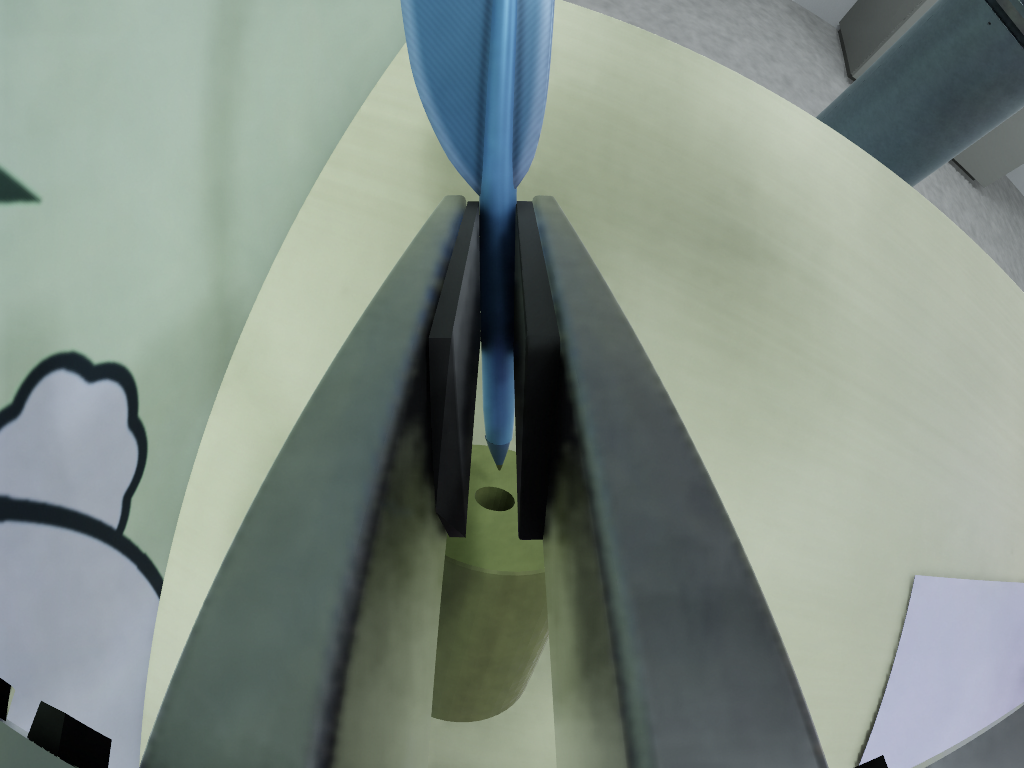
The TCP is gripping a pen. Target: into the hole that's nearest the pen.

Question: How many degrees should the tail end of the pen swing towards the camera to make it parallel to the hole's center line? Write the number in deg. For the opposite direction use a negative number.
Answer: -6
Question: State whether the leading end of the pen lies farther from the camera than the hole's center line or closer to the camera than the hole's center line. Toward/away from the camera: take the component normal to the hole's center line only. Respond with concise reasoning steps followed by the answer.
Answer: Leading end at (499, 469), hole at (494, 498)
Gap along the axis ≈ 4.6 mm
Pushed straight in, it lands at (495, 485)
Its miss has a component of 12.4 px farther from the camera
Scale that way ≈ 2.54 px/mm
Offset = 12.4 / 2.54 = 4.9 mm
=> Farther
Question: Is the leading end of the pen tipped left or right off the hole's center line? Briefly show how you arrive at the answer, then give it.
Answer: Leading end at (499, 469)
50 mm back along its center line: (494, 247)
If it were straight, that would be at (551, 249)
The difference has a component of 54.8 px left
At about 5.4 px/mm, that's 54.8 / 5.4 = 10.1 mm
Its tail end leans asin(10.1 / 50) = 12° that way, so its leading end points right
=> Right
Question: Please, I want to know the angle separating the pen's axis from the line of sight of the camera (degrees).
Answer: 52
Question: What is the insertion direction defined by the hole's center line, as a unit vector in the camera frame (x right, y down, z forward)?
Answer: [-0.21, 0.90, 0.39]
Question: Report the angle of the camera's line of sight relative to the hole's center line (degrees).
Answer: 54
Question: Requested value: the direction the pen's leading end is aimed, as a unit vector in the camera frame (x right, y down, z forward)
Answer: [0.01, 0.88, 0.47]
